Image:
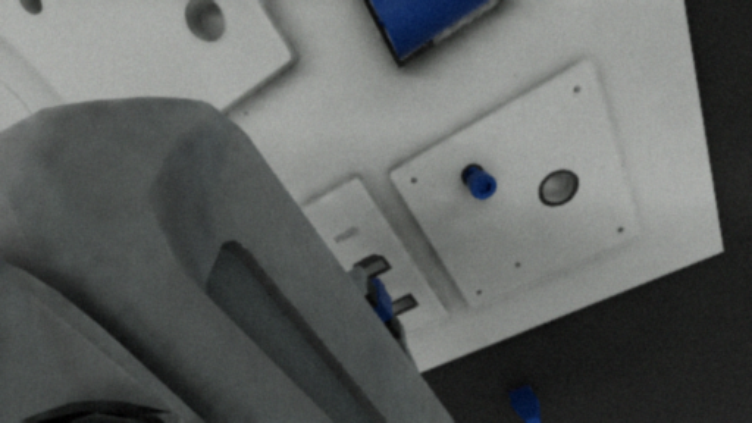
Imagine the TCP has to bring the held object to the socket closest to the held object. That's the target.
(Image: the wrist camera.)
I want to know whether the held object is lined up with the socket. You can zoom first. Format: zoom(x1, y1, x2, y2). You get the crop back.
zoom(290, 190, 440, 340)
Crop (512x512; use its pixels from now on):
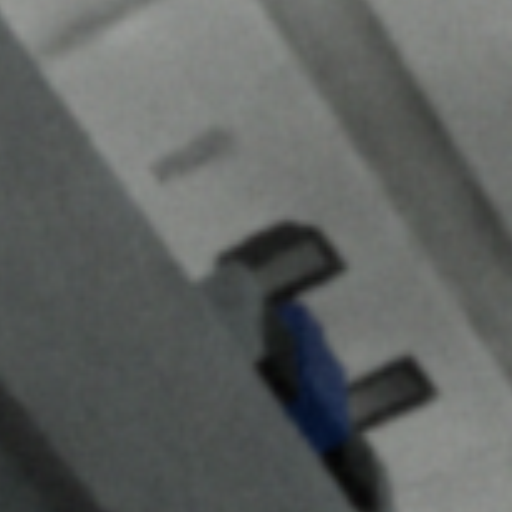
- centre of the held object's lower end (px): (268, 337)
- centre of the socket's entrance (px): (273, 268)
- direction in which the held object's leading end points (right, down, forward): [0.01, -0.30, 0.95]
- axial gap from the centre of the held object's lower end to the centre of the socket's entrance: 25 mm
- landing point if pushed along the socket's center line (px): (271, 248)
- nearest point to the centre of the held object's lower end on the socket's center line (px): (270, 358)
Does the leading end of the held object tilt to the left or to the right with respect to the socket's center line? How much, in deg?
right, 0.6 degrees
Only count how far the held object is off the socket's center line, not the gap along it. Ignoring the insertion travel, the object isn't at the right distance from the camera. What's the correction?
Move it farther from the camera.
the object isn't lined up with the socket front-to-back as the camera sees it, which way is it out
forward, toward the camera
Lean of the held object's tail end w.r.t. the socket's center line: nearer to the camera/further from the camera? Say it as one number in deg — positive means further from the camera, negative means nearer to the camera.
-7.3
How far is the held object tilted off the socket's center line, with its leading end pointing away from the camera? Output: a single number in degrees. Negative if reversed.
7.3
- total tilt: 7.3 degrees
